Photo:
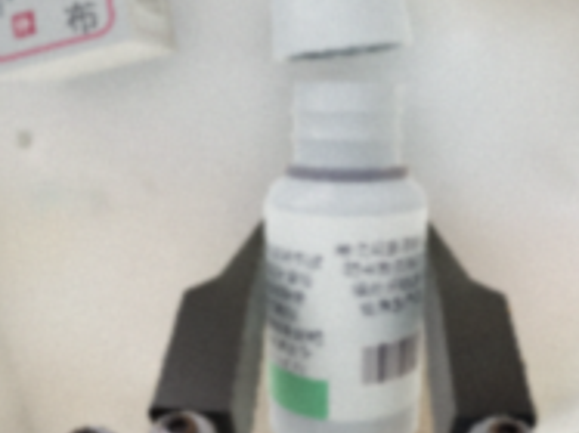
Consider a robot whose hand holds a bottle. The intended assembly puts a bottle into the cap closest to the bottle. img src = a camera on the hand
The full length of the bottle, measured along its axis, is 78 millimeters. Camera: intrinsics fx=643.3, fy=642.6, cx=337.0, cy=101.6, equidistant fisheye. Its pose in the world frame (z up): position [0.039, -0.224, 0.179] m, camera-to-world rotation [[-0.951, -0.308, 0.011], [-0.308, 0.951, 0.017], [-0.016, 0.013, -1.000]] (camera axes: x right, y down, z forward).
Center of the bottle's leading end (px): (347, 83)
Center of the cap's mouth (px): (343, 52)
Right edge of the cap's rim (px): (405, 45)
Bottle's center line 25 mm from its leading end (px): (346, 205)
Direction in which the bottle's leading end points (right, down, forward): [0.01, -1.00, 0.00]
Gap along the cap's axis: 6 mm
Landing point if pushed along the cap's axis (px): (343, 52)
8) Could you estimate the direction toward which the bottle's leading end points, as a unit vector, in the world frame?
[0.30, -0.95, -0.01]
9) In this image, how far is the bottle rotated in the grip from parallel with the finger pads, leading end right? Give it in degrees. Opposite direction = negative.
0.0
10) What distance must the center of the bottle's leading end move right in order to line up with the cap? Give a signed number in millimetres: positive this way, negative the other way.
0
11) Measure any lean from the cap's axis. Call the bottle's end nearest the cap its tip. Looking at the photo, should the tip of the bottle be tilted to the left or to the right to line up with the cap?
To the left.
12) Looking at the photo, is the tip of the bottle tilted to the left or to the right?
To the right.
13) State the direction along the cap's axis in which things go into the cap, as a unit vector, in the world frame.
[0.42, -0.91, 0.00]
